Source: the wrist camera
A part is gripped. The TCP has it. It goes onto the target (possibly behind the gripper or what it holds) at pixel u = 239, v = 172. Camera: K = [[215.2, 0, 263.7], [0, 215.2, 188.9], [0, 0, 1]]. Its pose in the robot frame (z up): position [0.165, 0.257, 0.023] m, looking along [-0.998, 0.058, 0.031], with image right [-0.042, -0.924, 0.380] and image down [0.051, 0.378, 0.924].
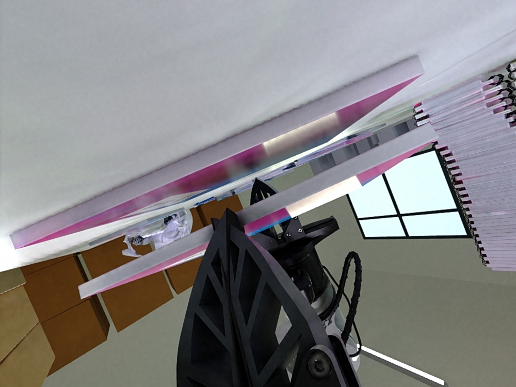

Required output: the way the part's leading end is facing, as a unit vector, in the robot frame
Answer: [-0.23, 0.03, -0.97]
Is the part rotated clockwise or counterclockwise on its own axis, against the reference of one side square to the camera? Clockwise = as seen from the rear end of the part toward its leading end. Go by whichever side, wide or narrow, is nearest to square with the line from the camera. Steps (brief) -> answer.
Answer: Across its leading end, its midline runs from (173, 257) to (376, 166)
Square to the camera, that would run from (158, 261) to (367, 172)
So it's rolled about 13° counterclockwise
=> counterclockwise
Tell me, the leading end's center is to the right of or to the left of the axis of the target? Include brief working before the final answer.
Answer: Leading end at (265, 216), target at (239, 172)
Gap along the axis ≈ 42.8 mm
Pushed straight on, it lands at (246, 170)
Its miss has a component of 7.7 px right
Scale that way ≈ 1.18 px/mm
Offset = 7.7 / 1.18 = 6.5 mm
=> right
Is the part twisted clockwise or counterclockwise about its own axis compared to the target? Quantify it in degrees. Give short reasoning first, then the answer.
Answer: Across its leading end, its midline runs from (173, 257) to (376, 166)
Matched to the target, that would run from (167, 259) to (373, 168)
So it's rolled about 5° counterclockwise
=> 5° counterclockwise
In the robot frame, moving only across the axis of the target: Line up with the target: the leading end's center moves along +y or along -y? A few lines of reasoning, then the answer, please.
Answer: Move right ≈ -6.6 mm, along [-0.12, -0.99, 0.00]
Move to the far side ≈ -2.6 mm, along [-0.99, 0.12, 0.00]
y: -6.6 × -0.99 + -2.6 × 0.12 = 6.2 mm
=> +y
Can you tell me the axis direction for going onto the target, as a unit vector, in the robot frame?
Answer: [0.00, 0.00, -1.00]
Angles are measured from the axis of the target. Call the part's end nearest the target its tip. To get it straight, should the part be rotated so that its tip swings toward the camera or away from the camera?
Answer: Toward the camera
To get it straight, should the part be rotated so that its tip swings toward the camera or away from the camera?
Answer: Toward the camera
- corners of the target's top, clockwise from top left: (13, 250), (426, 72), (327, 142), (184, 202)
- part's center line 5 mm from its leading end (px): (267, 221)
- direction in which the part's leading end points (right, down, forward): [-0.39, -0.90, 0.20]
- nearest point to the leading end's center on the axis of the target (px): (258, 219)
